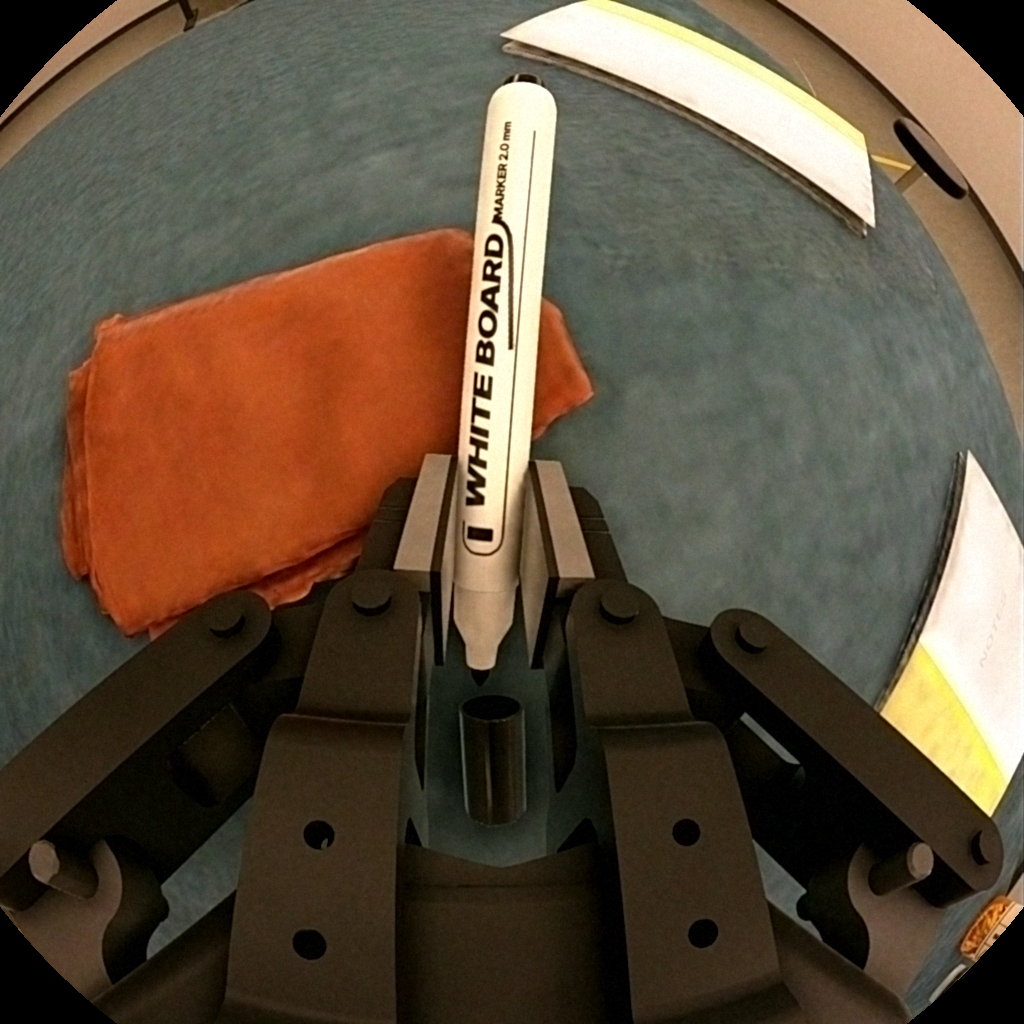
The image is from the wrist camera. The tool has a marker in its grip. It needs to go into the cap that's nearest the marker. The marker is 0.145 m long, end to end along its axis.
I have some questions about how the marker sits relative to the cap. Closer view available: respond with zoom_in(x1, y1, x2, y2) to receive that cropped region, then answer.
zoom_in(390, 540, 590, 740)
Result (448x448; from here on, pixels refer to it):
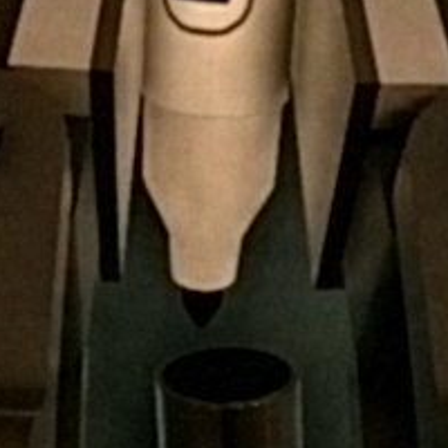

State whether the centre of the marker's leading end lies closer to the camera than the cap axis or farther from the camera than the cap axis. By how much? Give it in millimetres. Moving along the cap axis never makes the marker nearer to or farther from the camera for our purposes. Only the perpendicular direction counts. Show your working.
Leading end at (200, 322), cap at (226, 373)
Gap along the axis ≈ 5.1 mm
Pushed straight in, it lands at (202, 365)
Its miss has a component of 8.9 px farther from the camera
Scale that way ≈ 3.96 px/mm
Offset = 8.9 / 3.96 = 2.2 mm
=> Farther, 2.2 mm

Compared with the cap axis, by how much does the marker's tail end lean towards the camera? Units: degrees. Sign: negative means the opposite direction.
10

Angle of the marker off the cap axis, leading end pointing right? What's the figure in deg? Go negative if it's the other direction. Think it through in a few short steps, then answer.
Leading end at (200, 322)
30 mm back along its center line: (216, 52)
If it were straight, that would be at (192, 40)
The difference has a component of 23.7 px right
At about 10.34 px/mm, that's 23.7 / 10.34 = 2.3 mm
Its tail end leans asin(2.3 / 30) = 4° that way, so its leading end points left
=> -4

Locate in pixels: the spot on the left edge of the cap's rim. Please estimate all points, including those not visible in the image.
(163, 375)

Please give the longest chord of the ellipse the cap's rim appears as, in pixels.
125 px

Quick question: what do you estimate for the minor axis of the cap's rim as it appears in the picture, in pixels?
52 px

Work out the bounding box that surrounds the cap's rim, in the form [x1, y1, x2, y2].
[164, 348, 289, 401]

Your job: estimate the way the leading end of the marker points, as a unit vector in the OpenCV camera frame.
[-0.07, 0.98, 0.19]

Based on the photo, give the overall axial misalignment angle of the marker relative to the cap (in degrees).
11°
